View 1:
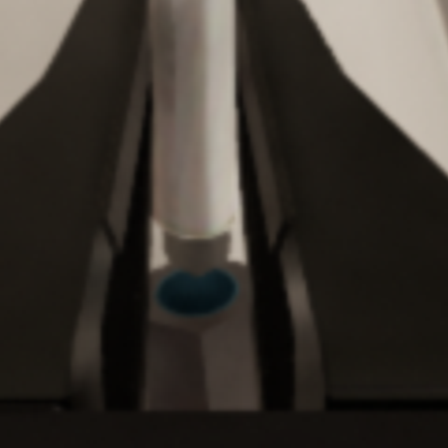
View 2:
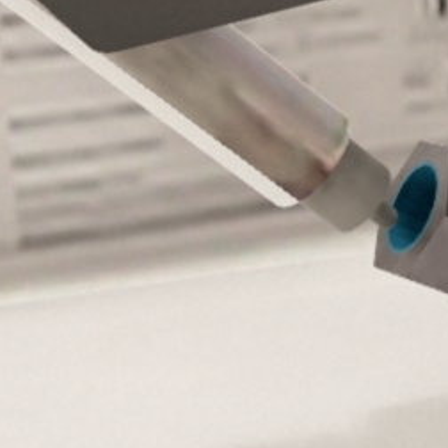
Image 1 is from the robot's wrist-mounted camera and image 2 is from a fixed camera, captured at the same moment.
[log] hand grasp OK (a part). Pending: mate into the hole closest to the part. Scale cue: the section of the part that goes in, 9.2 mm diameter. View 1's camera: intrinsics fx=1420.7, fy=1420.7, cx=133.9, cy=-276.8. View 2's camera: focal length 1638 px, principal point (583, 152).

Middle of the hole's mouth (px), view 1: (196, 290)
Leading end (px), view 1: (197, 273)
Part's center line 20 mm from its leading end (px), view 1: (195, 164)
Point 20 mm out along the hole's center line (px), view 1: (181, 157)
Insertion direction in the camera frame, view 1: [0.11, 0.97, 0.21]
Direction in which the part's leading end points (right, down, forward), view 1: [0.04, 0.89, 0.45]
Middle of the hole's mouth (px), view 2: (412, 207)
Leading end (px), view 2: (394, 223)
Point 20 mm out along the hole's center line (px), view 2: (259, 148)
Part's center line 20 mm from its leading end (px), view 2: (267, 126)
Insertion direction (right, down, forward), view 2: [0.80, 0.34, 0.50]
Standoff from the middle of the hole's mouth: 0.6 mm
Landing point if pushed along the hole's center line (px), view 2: (398, 225)
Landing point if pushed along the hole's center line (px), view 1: (198, 277)
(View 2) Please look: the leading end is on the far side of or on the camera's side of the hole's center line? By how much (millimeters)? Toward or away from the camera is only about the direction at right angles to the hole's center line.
Far side, 1.7 mm
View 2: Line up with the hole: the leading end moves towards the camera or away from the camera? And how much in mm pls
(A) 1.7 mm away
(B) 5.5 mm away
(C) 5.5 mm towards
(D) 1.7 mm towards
D
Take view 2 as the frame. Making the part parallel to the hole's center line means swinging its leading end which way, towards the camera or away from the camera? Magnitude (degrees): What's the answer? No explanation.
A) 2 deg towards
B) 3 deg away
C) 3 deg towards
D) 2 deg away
C
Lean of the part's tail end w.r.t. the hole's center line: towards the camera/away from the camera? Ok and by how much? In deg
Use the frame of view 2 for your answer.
Towards, 3 deg
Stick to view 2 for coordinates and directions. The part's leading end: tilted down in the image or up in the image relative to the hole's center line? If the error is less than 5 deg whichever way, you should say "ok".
Down
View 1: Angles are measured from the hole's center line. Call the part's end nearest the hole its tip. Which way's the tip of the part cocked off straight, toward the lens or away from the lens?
Away
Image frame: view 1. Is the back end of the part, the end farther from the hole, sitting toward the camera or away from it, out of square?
Toward the camera
